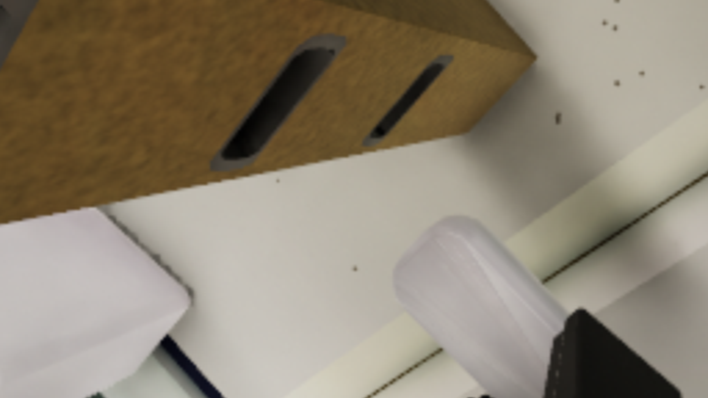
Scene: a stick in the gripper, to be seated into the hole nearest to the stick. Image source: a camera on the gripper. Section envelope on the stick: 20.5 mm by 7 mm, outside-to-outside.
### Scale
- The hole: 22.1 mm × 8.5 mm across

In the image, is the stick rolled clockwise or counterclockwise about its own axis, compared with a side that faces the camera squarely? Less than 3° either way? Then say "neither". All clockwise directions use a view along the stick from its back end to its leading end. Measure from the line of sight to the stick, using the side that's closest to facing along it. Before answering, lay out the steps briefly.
Across its leading end, its midline runs from (390, 266) to (443, 211)
Square to the camera, that would run from (382, 270) to (448, 210)
So it's rolled about 32° counterclockwise
=> Counterclockwise
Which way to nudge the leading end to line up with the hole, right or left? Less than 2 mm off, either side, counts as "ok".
ok
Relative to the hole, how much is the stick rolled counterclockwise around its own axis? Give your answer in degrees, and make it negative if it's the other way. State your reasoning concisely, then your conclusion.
Across its leading end, its midline runs from (390, 266) to (443, 211)
Matched to the hole, that would run from (388, 267) to (445, 210)
So it's rolled about 5° counterclockwise
=> 5
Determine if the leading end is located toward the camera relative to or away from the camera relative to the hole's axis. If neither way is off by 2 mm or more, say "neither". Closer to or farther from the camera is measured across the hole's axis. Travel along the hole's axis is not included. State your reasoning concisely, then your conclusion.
Leading end at (416, 239), hole at (276, 106)
Gap along the axis ≈ 25.5 mm
Pushed straight in, it lands at (303, 124)
Its miss has a component of 31.8 px away from the camera
Scale that way ≈ 2.7 px/mm
Offset = 31.8 / 2.7 = 11.8 mm
=> Away
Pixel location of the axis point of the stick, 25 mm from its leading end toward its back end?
(519, 346)
